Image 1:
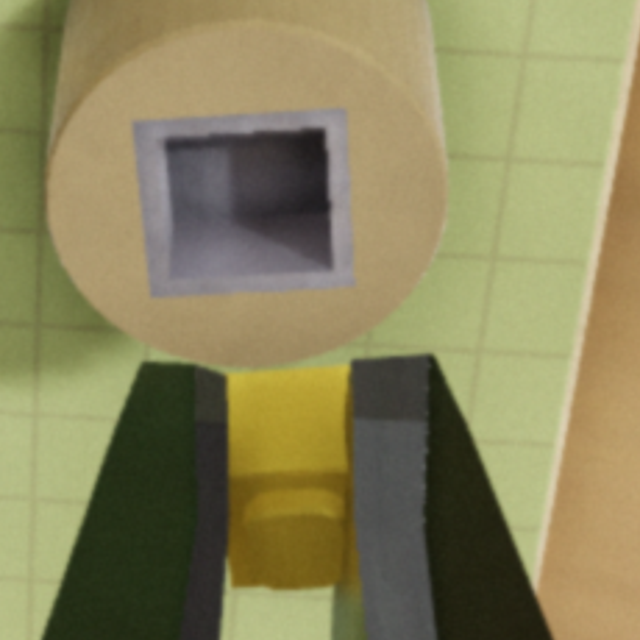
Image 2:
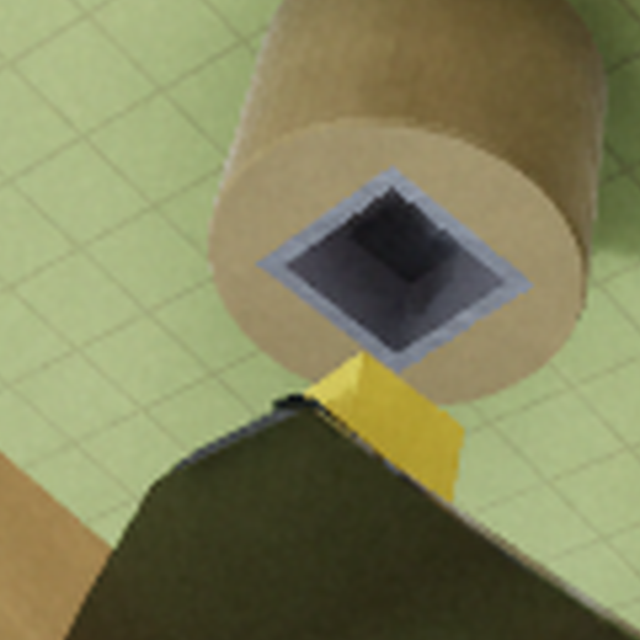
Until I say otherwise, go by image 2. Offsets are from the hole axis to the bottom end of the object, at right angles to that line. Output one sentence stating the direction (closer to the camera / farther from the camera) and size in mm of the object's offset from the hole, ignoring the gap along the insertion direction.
The object is 5 mm closer to the camera.

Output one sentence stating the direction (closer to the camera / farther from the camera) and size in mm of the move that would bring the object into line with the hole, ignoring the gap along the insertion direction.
Move it 5 mm farther from the camera.
